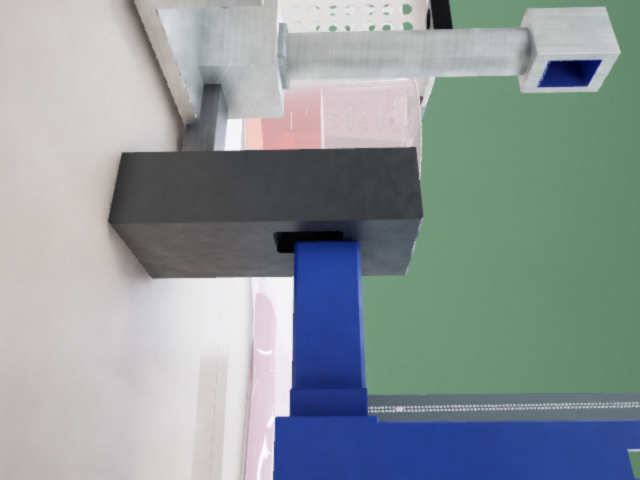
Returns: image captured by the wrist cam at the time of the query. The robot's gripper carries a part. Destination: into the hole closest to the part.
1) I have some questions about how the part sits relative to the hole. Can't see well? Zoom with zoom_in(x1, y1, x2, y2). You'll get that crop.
zoom_in(160, 160, 450, 450)
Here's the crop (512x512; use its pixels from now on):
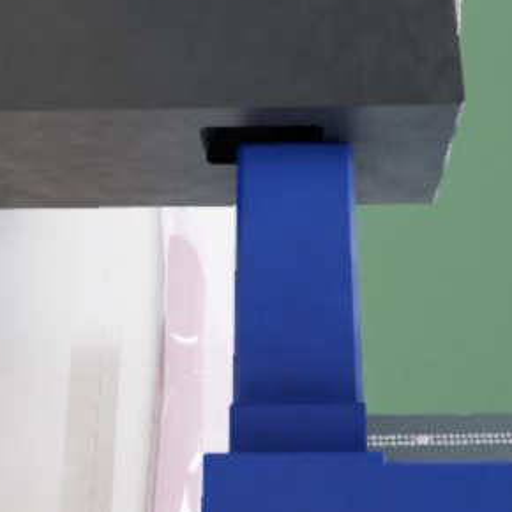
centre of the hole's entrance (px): (263, 145)
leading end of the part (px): (295, 156)
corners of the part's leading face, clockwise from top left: (237, 140), (353, 138), (350, 171), (242, 173)
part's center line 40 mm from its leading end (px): (298, 409)
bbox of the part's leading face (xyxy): [237, 138, 353, 173]
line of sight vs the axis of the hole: 63 degrees
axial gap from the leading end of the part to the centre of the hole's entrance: 1 mm
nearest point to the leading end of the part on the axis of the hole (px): (263, 152)
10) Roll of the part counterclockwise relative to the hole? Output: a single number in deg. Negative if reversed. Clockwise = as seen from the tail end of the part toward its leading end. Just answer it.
0
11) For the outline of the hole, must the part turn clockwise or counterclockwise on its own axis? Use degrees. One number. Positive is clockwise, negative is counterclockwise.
0
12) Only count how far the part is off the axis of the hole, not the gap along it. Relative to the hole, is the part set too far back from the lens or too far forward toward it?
Too far back from the lens, 2 mm.
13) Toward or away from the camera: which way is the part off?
Away from the camera
